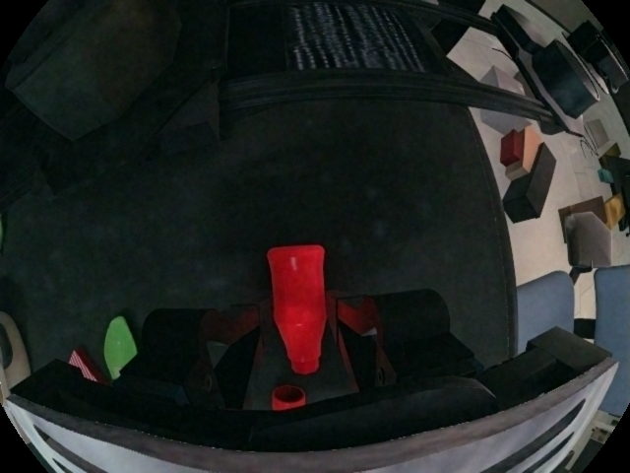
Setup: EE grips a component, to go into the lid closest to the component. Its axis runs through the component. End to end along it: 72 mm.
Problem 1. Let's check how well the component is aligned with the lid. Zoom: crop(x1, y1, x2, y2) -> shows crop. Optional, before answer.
crop(240, 290, 390, 440)
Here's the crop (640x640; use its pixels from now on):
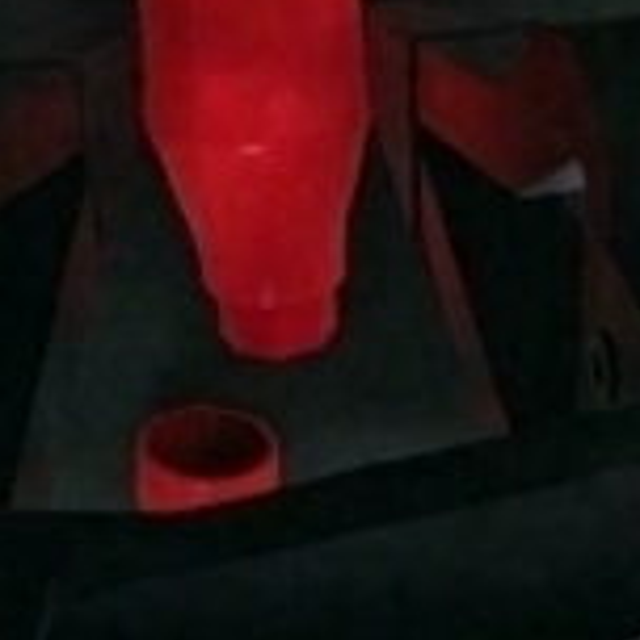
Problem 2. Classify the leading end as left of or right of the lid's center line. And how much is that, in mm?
right, 9.0 mm
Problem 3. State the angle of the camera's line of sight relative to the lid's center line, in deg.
54 degrees
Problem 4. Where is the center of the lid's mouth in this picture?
(208,442)
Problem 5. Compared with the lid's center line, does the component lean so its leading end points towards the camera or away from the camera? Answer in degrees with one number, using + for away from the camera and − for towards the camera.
1
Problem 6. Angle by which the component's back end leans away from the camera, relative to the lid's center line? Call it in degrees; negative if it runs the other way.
-1
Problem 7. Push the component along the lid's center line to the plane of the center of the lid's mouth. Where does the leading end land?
(270,444)
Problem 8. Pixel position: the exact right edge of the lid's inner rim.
(268,446)
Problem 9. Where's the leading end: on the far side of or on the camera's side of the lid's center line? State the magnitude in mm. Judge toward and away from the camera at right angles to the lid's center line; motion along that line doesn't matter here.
far side, 0.6 mm
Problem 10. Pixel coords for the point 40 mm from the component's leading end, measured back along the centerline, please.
(255,62)
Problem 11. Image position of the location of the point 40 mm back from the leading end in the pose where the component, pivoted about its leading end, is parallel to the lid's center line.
(298,61)
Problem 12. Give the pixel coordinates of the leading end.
(279,329)
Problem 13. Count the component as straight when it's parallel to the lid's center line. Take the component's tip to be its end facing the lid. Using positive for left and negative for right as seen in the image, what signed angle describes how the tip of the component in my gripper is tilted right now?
-8°
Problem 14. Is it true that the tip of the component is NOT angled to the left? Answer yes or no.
yes
